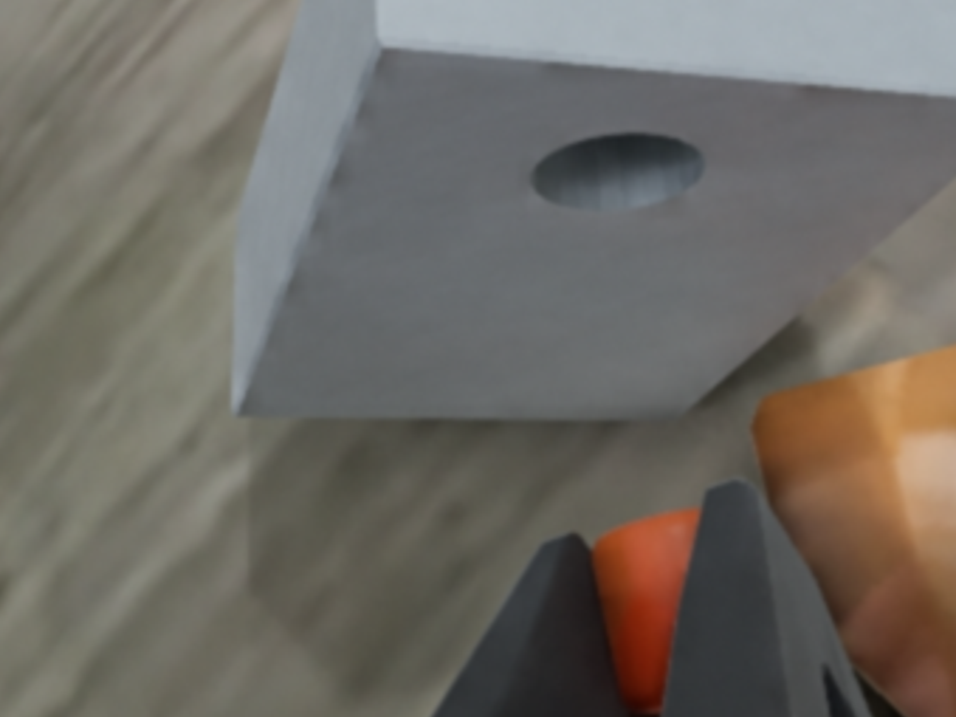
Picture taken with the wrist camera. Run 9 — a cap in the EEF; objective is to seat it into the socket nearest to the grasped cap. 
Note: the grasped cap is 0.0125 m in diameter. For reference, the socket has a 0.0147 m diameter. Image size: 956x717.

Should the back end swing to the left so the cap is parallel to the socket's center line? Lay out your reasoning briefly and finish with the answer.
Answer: Leading end at [665, 525]
10 mm back along its center line: [692, 654]
If it were straight, that would be at [679, 655]
The difference has a component of 13.3 px to the right
At about 12.91 px/mm, that's 13.3 / 12.91 = 1.0 mm
Its back end leans asin(1.0 / 10) = 6° that way, so its leading end points to the left
Answer: Yes

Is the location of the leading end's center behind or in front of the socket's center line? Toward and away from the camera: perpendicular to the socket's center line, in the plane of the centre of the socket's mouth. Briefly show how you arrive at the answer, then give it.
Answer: Leading end at [665, 525], socket at [618, 173]
Gap along the axis ≈ 27.7 mm
Pushed straight in, it lands at [631, 210]
Its miss has a component of 38.1 px away from the viewer
Scale that way ≈ 4.83 px/mm
Offset = 38.1 / 4.83 = 7.9 mm
Answer: Behind

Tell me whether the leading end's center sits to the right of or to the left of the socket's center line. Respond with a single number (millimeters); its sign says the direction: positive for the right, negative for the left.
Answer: +0.8
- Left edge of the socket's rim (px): [530, 183]
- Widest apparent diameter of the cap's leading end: 157 px
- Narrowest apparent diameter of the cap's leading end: 28 px
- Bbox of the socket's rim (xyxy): [530, 133, 706, 210]
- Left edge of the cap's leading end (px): [588, 541]
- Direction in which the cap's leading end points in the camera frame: [-0.20, -0.88, 0.43]
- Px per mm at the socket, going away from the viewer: 5.1
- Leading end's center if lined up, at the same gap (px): [652, 502]
